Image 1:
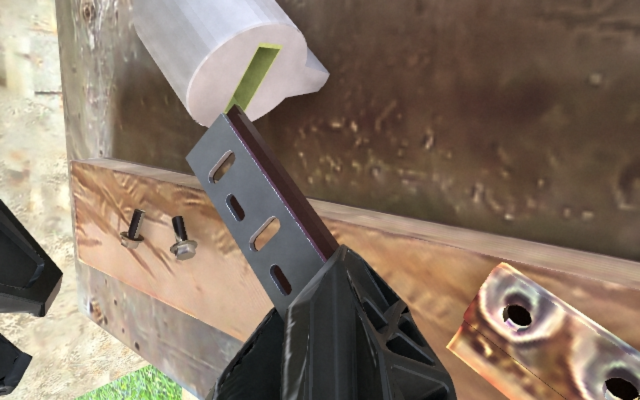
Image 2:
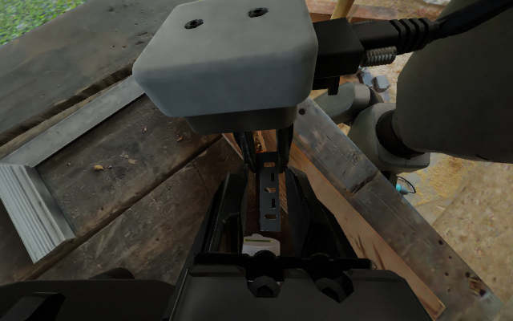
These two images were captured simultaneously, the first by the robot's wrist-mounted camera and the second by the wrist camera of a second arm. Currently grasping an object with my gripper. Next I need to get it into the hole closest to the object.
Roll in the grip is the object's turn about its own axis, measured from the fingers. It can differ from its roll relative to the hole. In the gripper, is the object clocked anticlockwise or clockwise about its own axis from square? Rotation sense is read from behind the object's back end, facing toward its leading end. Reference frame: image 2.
Clockwise
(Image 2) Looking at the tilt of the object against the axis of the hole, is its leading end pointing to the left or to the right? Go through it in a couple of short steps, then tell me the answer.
Leading end at [268, 230]
50 mm back along its center line: [267, 177]
If it were straight, that would be at [270, 178]
The difference has a component of 2.9 px to the left
At about 0.99 px/mm, that's 2.9 / 0.99 = 2.9 mm
Its back end leans asin(2.9 / 50) = 3° that way, so its leading end points to the right
Answer: Right
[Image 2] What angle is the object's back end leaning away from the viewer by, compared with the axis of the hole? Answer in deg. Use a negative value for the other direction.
-4
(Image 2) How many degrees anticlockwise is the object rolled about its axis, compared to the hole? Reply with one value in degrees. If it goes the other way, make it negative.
-16
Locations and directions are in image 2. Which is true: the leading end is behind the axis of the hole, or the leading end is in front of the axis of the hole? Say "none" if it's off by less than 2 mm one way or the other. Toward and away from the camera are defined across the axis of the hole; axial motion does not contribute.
In front
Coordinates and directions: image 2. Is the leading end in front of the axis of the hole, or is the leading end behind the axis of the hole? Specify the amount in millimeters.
18.9 mm in front
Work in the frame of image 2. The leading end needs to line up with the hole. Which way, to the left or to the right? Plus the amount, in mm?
10.1 mm left
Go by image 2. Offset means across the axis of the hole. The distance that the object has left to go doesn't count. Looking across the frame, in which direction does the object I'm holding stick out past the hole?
To the right.
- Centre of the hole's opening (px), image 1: [250, 81]
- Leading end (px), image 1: [211, 132]
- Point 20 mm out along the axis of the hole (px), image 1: [282, 124]
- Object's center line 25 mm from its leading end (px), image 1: [251, 193]
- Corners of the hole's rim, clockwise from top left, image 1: [259, 46], [279, 49], [244, 111], [223, 111]
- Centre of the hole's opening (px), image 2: [258, 240]
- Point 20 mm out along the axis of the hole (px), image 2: [258, 220]
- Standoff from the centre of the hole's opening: 13.5 mm
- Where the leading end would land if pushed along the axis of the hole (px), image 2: [268, 246]
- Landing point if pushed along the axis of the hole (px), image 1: [190, 100]
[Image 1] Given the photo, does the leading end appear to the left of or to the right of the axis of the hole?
Left
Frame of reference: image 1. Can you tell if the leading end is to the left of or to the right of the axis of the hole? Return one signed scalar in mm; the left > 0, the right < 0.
19.3
